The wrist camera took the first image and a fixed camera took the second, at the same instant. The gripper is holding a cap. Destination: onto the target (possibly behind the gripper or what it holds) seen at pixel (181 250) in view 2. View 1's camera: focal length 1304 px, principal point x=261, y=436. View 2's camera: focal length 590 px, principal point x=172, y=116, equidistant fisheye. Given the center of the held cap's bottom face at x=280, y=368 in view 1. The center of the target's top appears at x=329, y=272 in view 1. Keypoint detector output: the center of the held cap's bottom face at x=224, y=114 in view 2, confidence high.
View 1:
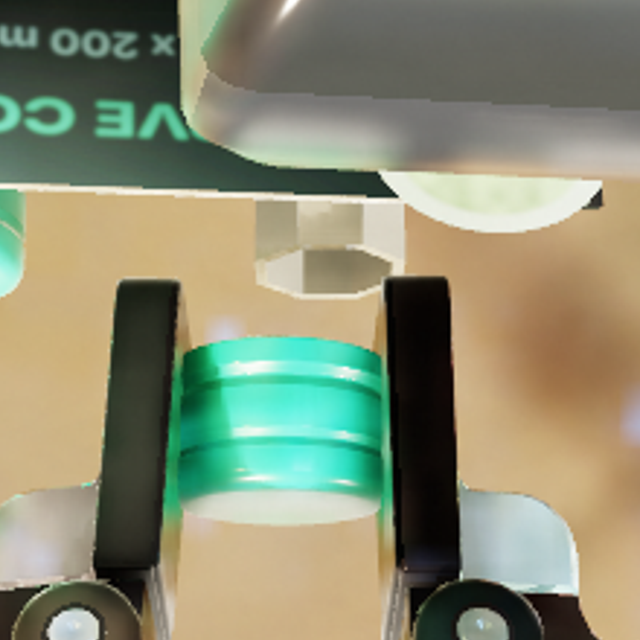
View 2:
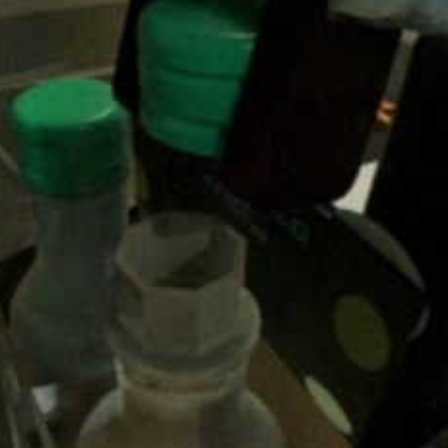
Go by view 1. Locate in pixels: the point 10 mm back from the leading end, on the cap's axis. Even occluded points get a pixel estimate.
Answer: x=280, y=451
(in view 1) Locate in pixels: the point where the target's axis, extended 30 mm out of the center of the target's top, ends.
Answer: x=330, y=500
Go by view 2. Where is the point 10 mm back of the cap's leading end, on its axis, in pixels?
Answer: x=226, y=52
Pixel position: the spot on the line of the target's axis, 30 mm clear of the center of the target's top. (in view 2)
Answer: x=181, y=63
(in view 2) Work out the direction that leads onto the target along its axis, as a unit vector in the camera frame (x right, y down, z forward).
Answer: [0.01, 0.88, 0.47]
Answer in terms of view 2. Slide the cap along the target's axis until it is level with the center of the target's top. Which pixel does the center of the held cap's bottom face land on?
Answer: x=220, y=203
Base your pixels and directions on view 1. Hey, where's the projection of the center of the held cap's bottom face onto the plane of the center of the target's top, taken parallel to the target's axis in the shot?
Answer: x=281, y=235
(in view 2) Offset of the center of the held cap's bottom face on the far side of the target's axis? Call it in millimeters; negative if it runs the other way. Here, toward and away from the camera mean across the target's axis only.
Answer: 12.4
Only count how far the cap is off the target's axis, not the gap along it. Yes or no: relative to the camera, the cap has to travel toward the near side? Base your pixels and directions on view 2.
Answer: Yes
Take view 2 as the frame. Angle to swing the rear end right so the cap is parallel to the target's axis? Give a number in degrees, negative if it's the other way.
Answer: 1
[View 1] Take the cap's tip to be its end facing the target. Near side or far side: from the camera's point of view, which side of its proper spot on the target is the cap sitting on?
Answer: Near side
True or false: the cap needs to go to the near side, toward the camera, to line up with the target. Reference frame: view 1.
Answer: False
